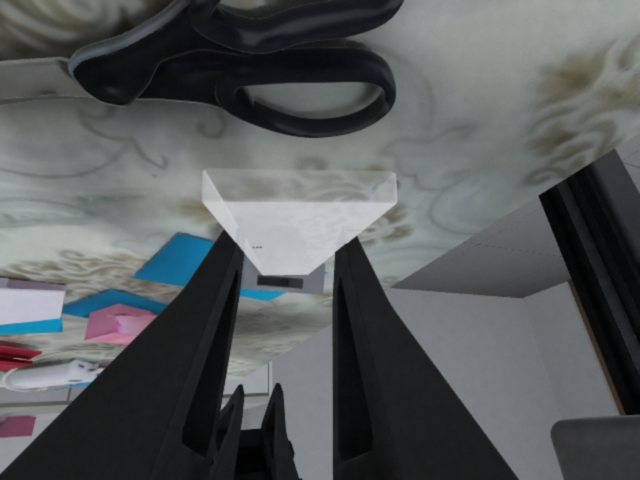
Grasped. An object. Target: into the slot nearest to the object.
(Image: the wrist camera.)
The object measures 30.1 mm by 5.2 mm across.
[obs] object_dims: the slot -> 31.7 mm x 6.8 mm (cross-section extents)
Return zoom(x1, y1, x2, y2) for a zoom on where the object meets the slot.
zoom(210, 160, 400, 350)
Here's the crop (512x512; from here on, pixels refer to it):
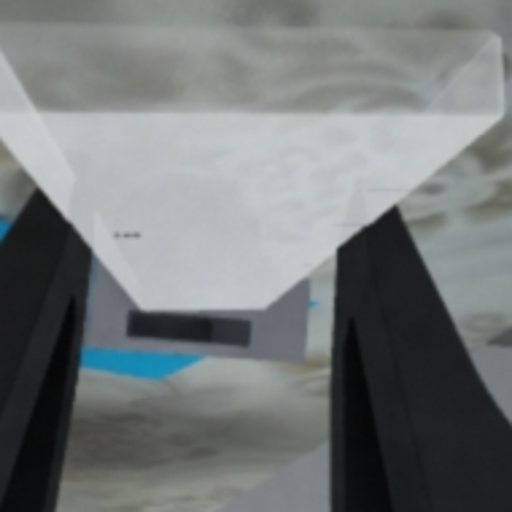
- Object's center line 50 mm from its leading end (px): [206, 282]
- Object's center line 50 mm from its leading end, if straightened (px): [276, 299]
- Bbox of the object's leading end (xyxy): [141, 288, 265, 311]
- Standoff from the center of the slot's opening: 5.2 mm
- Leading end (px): [203, 299]
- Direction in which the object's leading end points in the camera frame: [-0.10, 0.15, 0.98]
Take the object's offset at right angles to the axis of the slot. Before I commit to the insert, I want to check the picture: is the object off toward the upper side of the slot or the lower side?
It's off toward the upper side in the picture.
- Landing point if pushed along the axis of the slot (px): [197, 299]
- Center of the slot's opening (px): [190, 328]
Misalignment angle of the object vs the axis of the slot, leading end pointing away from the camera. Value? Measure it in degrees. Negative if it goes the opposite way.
16
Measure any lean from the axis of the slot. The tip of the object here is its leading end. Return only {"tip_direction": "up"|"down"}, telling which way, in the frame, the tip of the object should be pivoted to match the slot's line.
{"tip_direction": "up"}
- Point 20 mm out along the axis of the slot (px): [214, 331]
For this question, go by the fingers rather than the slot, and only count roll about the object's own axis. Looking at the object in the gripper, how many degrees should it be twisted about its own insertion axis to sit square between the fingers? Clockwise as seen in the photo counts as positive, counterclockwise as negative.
5°
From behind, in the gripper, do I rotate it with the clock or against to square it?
with
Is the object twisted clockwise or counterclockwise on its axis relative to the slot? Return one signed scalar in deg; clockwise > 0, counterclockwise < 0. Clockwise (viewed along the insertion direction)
-5
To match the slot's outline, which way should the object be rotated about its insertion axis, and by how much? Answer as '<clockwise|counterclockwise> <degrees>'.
clockwise 5
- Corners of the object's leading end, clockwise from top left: [141, 289], [264, 288], [265, 309], [141, 311]
